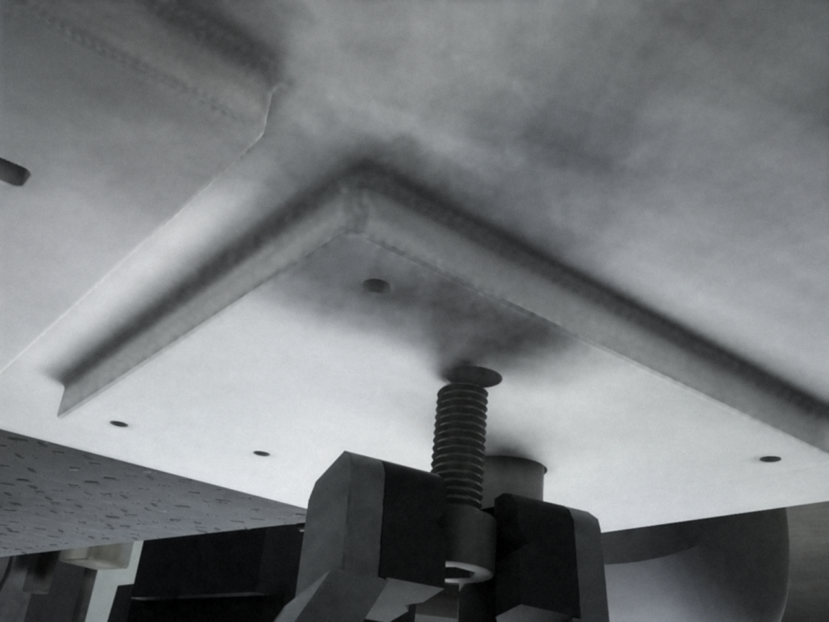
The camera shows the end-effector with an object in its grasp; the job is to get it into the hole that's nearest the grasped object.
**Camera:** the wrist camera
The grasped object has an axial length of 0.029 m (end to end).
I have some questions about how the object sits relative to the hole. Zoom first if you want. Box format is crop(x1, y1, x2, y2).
crop(300, 302, 620, 622)
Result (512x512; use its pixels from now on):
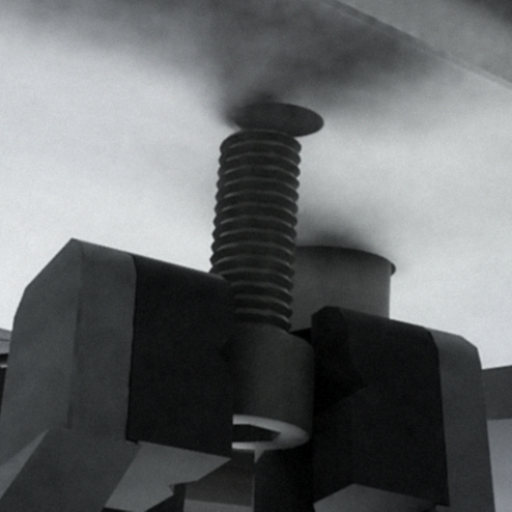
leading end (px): [260, 144]
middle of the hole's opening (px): [278, 121]
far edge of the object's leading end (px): [259, 161]
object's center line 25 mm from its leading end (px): [242, 394]
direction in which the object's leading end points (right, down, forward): [0.09, -0.86, 0.50]
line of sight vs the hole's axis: 68.0°
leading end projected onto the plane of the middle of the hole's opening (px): [262, 126]
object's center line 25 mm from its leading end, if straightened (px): [242, 398]
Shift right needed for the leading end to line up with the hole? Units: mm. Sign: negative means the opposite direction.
1.6
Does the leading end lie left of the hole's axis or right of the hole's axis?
left
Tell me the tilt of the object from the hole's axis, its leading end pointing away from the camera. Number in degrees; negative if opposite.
3.6
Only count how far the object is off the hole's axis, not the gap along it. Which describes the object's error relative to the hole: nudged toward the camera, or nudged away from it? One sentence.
It's nudged away from the camera.
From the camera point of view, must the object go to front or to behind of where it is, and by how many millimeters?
To front, 1.6 mm
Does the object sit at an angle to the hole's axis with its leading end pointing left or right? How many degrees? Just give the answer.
left, 0.1°
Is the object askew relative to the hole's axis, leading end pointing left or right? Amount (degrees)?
left, 0.1°
